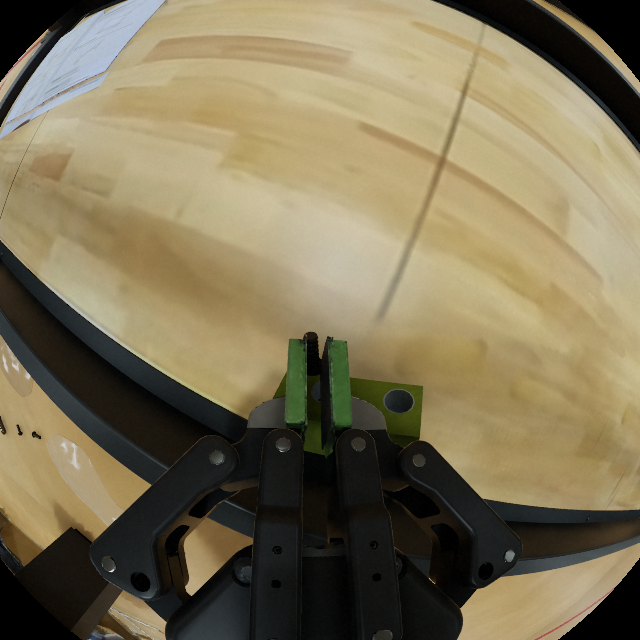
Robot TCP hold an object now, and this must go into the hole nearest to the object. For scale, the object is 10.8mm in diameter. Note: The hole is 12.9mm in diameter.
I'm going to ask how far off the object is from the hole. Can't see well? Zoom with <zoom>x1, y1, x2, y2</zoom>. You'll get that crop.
<zoom>250, 320, 370, 440</zoom>
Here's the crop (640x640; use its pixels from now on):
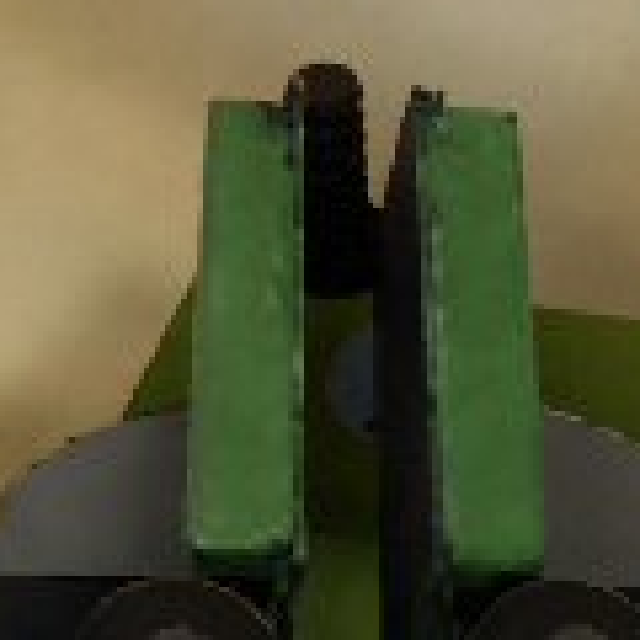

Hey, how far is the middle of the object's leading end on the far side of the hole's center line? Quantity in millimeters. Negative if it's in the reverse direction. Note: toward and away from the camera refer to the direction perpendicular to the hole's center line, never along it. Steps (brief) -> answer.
Leading end at (336, 271), hole at (405, 377)
Gap along the axis ≈ 11.5 mm
Pushed straight in, it lands at (353, 362)
Its miss has a component of 23.4 px farther from the camera
Scale that way ≈ 8.85 px/mm
Offset = 23.4 / 8.85 = 2.6 mm
=> 2.6

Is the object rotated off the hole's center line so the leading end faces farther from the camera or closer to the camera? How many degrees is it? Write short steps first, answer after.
If it were straight, the object would be seen about 44° from end-on
It's seen about 45° from end-on
Its rear end leans 45 - 44 = 1° farther from the camera, so its leading end points closer to the camera
=> Closer, 1°

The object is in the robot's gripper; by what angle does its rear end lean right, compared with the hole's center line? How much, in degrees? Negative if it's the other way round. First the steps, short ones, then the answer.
Leading end at (336, 271)
10 mm back along its center line: (329, 179)
If it were straight, that would be at (320, 182)
The difference has a component of 9.9 px right
At about 13.09 px/mm, that's 9.9 / 13.09 = 0.8 mm
Its rear end leans asin(0.8 / 10) = 5° that way, so its leading end points left
=> 5

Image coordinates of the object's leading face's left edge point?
(277, 277)

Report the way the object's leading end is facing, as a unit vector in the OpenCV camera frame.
[0.03, 0.82, 0.57]

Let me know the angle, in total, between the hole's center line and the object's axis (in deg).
4°
